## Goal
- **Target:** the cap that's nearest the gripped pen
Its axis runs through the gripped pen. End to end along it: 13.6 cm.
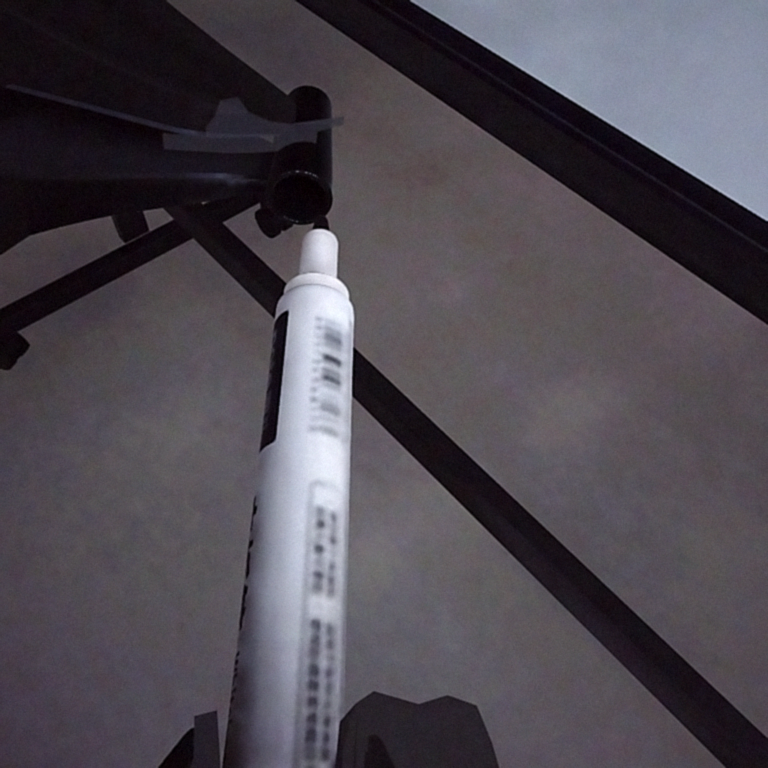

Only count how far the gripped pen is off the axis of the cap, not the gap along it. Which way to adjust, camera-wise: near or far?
Near.
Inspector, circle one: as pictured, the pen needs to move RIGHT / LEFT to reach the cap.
Left
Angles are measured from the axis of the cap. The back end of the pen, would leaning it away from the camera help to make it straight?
No
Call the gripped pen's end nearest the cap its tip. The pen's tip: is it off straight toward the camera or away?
Toward, by 3°.
